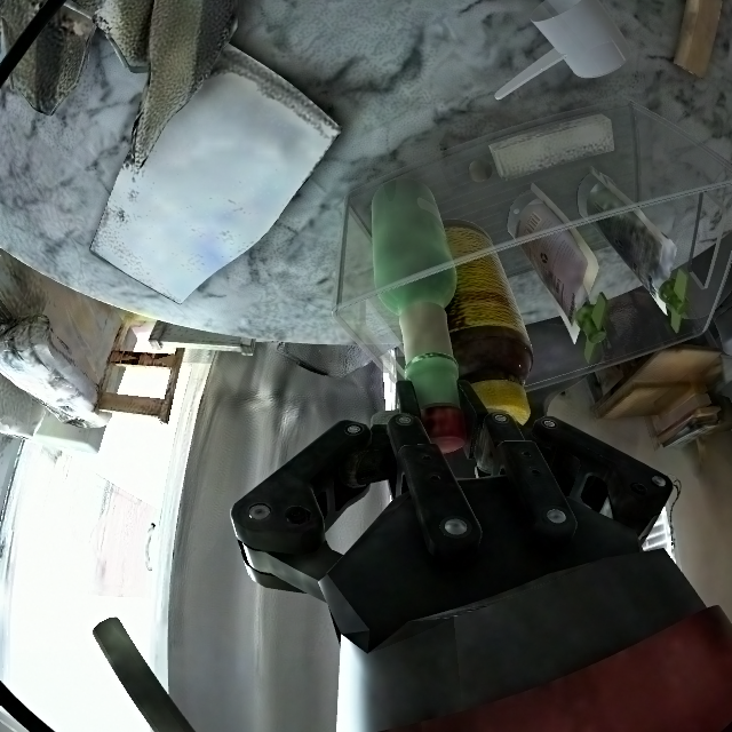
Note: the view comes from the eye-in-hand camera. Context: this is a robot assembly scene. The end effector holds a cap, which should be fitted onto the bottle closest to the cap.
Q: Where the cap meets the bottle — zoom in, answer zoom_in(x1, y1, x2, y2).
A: zoom_in(370, 370, 490, 490)
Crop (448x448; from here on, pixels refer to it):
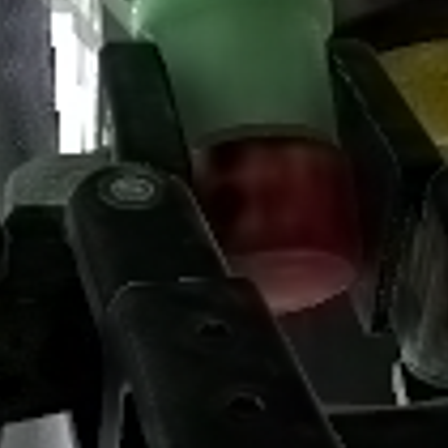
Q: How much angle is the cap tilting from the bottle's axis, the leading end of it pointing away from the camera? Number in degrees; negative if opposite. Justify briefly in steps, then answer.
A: Leading end at (251, 180)
10 mm back along its center line: (261, 258)
If it were straight, that would be at (261, 257)
The difference has a component of 0.5 px away from the camera
At about 3.27 px/mm, that's 0.5 / 3.27 = 0.2 mm
Its rear end leans asin(0.2 / 10) = 1° that way, so its leading end points toward the camera
Final answer: -1
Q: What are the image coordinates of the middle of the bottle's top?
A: (252, 166)
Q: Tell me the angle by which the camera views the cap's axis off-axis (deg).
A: 65 degrees
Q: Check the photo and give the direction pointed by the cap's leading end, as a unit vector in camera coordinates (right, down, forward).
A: [-0.02, -0.83, 0.56]
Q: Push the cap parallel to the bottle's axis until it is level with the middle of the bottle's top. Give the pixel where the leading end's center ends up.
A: (249, 157)
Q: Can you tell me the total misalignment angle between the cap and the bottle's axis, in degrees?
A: 1 degree
